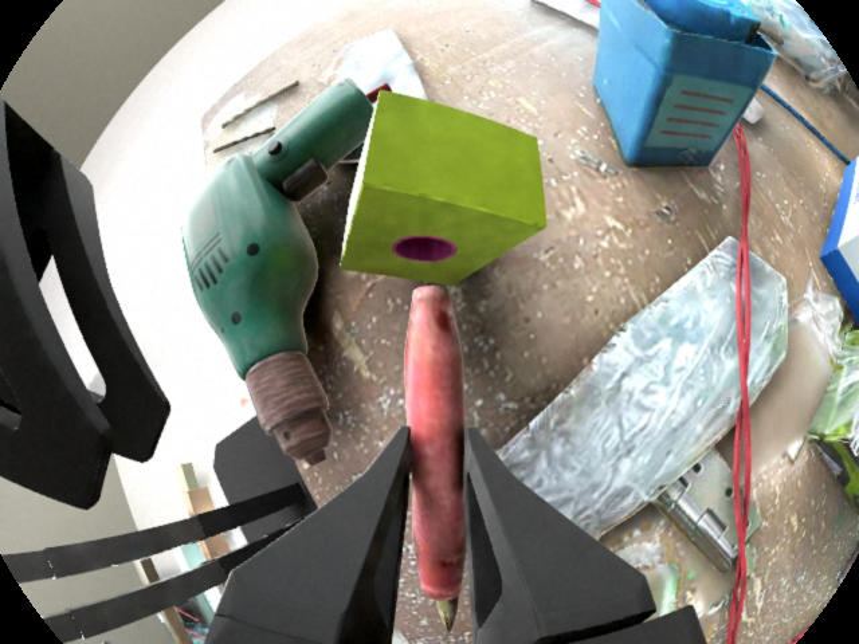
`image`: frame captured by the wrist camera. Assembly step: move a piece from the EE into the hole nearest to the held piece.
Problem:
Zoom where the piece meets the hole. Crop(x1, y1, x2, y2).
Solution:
crop(230, 100, 630, 500)
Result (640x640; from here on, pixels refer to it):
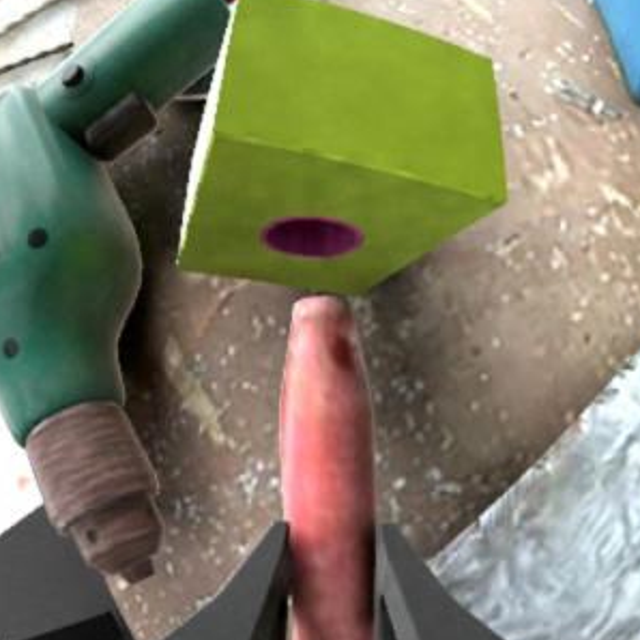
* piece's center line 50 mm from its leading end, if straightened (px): [308, 535]
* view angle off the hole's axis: 68°
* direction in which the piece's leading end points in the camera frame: [-0.03, -0.98, 0.18]
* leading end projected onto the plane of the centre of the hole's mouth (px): [325, 239]
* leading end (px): [321, 304]
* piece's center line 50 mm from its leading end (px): [327, 535]
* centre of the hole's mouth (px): [311, 239]
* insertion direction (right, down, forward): [0.05, -0.98, 0.17]
